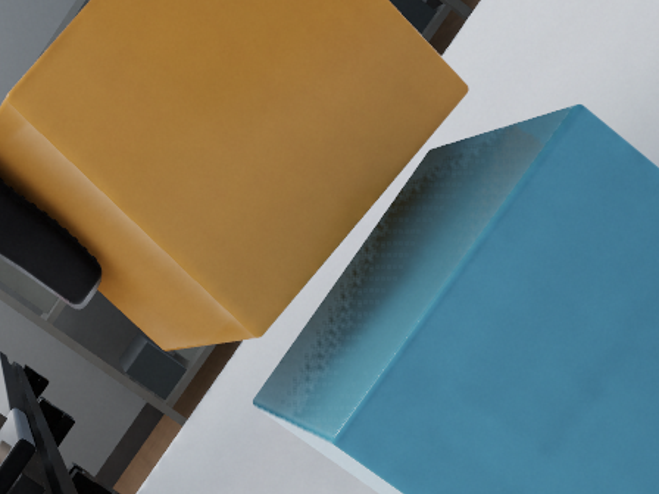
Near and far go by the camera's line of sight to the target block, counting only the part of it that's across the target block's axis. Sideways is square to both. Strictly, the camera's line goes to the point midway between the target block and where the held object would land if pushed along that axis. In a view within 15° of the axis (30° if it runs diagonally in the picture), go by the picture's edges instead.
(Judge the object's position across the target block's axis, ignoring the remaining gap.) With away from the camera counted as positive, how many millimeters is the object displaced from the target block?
24.1 mm
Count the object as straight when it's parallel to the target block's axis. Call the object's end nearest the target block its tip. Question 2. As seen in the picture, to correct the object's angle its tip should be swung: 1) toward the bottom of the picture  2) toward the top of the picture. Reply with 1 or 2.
2
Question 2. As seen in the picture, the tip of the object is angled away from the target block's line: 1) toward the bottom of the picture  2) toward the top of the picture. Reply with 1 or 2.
1
